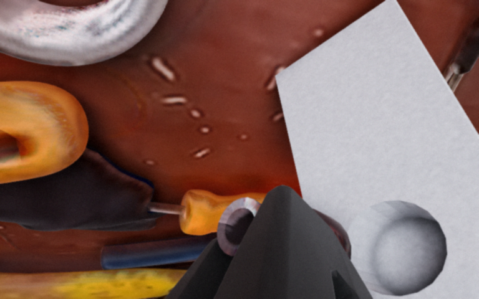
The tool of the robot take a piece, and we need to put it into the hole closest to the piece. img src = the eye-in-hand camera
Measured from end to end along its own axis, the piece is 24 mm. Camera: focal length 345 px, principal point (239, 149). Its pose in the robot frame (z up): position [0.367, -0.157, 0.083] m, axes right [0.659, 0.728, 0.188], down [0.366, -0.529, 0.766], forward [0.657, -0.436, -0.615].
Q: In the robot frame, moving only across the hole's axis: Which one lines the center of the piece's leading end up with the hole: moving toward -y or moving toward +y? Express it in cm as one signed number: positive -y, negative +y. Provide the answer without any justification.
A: -1.3
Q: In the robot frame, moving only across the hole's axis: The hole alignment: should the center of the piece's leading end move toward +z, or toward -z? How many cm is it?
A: +z, 0.3 cm
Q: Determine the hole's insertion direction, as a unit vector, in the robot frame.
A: [1.00, 0.00, 0.00]
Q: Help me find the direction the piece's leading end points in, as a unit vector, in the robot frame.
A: [1.00, -0.03, 0.01]
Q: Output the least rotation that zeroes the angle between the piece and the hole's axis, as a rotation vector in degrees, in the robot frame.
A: [0, 0, 1]
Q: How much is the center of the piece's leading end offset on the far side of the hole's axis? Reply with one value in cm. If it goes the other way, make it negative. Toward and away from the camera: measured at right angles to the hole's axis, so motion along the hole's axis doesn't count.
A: +1.2
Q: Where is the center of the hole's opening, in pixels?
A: (391, 246)
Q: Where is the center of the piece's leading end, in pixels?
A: (316, 253)
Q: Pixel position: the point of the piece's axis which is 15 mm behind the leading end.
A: (275, 237)
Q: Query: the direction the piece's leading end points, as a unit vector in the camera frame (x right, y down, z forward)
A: [0.64, 0.38, 0.66]
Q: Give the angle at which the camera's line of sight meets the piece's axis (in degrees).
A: 30°
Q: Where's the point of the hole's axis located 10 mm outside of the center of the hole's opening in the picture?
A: (369, 235)
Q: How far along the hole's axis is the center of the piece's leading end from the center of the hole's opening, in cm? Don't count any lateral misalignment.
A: 0.4 cm
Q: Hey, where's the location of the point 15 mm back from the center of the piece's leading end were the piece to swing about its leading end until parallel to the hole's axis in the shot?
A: (273, 239)
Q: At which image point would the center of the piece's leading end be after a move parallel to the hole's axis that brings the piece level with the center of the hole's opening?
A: (326, 256)
